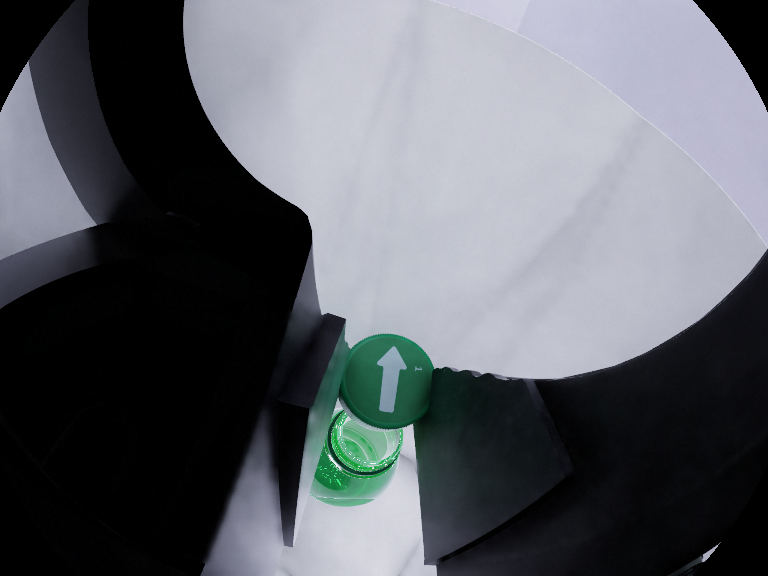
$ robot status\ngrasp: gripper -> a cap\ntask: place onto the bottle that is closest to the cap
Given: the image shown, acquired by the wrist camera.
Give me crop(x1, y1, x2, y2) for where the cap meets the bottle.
crop(290, 330, 480, 520)
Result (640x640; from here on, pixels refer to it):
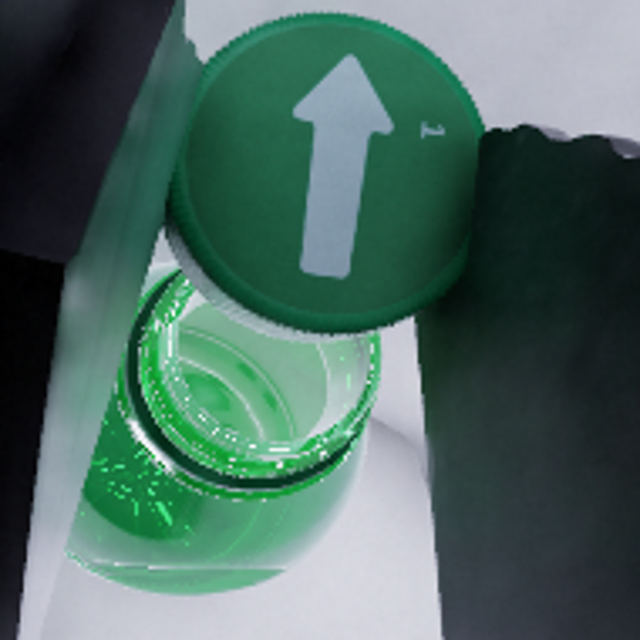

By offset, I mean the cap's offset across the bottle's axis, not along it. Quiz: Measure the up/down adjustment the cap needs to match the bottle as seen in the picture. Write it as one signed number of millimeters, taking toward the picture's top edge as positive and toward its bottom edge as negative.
-11.5 mm

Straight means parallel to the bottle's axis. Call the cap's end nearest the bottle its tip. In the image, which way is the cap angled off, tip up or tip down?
Tip up

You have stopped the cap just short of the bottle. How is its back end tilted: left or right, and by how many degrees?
Left, 4°

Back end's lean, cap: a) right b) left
b

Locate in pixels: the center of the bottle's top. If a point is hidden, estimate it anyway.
(275, 347)

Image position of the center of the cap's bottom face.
(311, 191)

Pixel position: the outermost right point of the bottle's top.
(384, 353)

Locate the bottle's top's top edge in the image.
(277, 243)

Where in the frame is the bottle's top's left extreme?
(161, 337)

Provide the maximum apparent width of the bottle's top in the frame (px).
224 px

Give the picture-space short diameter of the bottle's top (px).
207 px

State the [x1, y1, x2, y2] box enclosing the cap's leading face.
[157, 48, 457, 342]

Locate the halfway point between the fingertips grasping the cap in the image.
(338, 81)

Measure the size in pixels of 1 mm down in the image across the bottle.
8.6

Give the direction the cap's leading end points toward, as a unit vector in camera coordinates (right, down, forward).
[-0.19, 0.49, 0.85]

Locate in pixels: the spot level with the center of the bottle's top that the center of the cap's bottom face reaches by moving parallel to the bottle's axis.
(269, 250)
